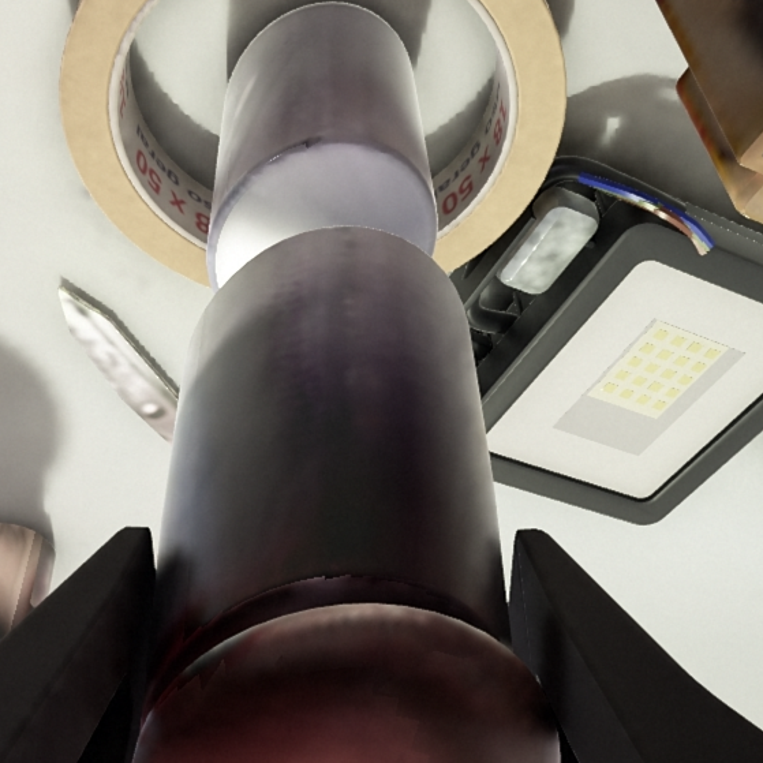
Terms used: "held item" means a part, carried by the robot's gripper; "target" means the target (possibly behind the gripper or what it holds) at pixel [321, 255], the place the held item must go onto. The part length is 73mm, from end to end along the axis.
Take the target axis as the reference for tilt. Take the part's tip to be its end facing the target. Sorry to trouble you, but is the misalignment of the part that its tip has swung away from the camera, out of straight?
Yes
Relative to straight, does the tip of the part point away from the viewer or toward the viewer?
away
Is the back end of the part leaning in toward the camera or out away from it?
toward
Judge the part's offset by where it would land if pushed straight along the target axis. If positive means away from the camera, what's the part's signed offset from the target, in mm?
-8.5 mm
